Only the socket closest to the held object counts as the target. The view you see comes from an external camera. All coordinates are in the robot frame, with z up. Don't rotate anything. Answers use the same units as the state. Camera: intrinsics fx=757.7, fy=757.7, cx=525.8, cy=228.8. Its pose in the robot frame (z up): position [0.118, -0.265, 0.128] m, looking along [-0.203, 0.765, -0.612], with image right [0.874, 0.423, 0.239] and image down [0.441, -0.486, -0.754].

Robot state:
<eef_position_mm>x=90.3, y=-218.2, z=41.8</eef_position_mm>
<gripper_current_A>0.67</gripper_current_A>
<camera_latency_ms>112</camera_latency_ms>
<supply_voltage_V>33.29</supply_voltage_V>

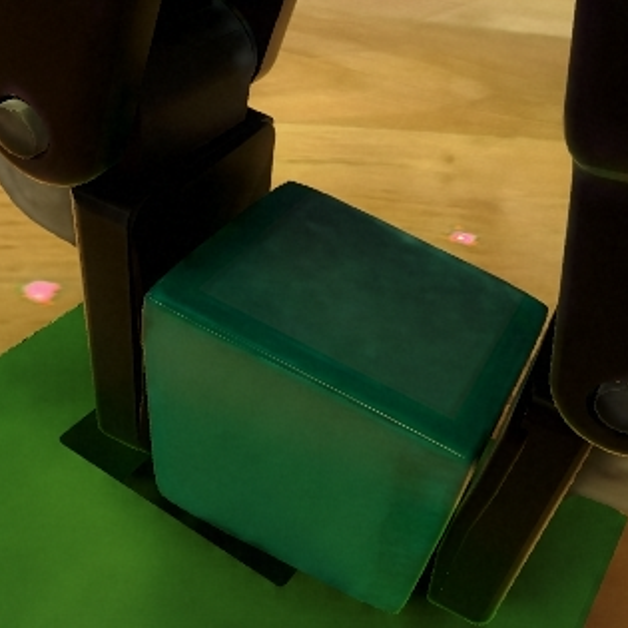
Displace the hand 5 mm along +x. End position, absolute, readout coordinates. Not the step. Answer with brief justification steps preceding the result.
Now at x=90.3, y=-218.2, z=41.8
Move by x=5.0, y=0.0, z=0.0
x: 90.3 + 5.0 = 95.3
y: -218.2 + 0.0 = -218.2
z: 41.8 + 0.0 = 41.8
So: x=95.3, y=-218.2, z=41.8
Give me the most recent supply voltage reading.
33.29 V
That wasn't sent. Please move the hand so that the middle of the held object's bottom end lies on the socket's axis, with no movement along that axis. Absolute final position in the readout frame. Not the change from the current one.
x=76.8, y=-218.4, z=41.8
